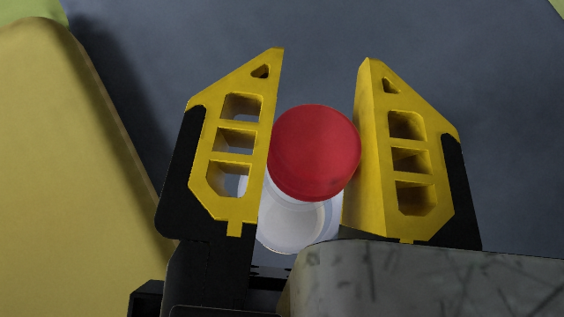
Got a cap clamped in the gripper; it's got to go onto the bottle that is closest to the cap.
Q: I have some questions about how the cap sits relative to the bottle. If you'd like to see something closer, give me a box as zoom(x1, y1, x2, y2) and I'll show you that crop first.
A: zoom(230, 110, 390, 270)
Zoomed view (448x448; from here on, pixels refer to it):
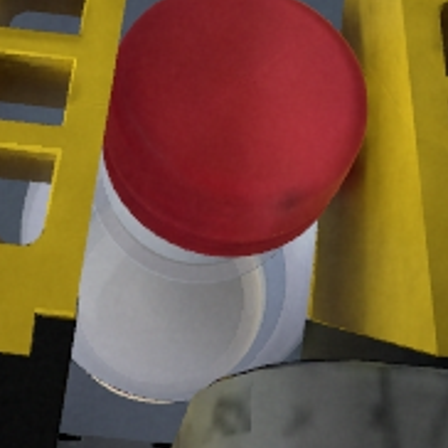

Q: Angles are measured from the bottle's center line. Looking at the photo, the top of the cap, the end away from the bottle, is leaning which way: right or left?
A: right

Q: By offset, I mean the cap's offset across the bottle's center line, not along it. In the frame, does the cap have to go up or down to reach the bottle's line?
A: It has to go up in the frame.

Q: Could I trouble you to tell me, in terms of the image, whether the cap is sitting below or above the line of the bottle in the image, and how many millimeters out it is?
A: Below, 0.8 mm

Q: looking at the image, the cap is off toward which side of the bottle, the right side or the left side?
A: the right side

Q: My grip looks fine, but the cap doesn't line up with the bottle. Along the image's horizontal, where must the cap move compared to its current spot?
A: To the left of it.

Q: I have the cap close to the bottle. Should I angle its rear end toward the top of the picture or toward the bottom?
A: Bottom

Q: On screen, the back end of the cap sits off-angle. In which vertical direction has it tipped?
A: Up

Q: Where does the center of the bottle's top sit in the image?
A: (205, 151)

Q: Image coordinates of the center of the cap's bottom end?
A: (220, 147)

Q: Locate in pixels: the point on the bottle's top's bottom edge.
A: (206, 255)

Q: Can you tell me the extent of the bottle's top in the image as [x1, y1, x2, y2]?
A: [101, 53, 308, 254]

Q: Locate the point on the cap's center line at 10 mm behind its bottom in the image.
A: (233, 109)

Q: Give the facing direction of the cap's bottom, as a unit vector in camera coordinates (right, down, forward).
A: [-0.10, 0.48, 0.87]

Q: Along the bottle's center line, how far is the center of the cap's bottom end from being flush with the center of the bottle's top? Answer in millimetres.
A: Can't tell exactly when looking along the axis: probably 0 to 8 mm. A look from the side would settle it.

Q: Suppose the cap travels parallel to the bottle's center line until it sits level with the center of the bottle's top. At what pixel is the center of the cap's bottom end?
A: (217, 157)
